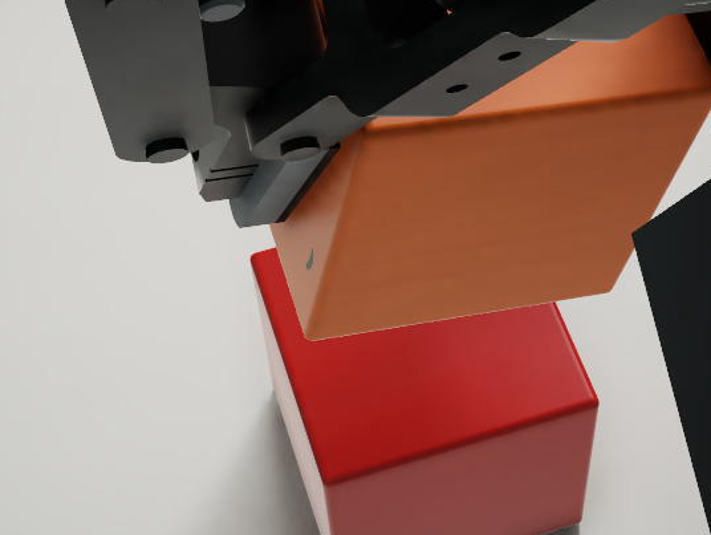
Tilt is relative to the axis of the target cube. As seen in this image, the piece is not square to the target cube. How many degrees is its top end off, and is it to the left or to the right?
13 degrees, to the right

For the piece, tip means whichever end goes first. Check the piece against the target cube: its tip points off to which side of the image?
Left
